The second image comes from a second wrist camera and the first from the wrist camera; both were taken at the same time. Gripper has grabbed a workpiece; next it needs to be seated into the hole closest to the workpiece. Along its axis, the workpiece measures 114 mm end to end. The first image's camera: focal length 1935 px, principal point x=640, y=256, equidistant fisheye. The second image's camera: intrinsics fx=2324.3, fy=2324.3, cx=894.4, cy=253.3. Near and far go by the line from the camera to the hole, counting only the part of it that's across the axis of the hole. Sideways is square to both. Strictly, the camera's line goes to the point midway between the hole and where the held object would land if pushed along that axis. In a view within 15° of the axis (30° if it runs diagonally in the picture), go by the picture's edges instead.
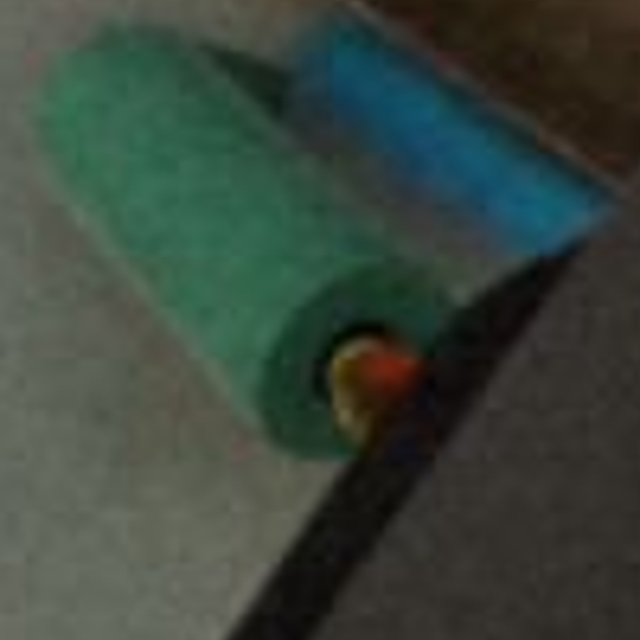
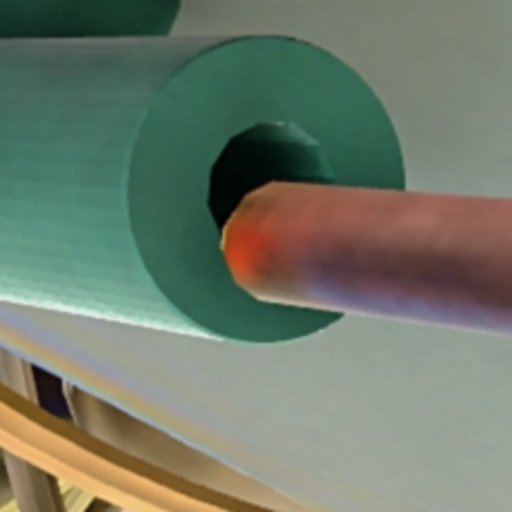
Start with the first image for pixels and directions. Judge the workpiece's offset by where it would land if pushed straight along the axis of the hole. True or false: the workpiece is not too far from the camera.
True
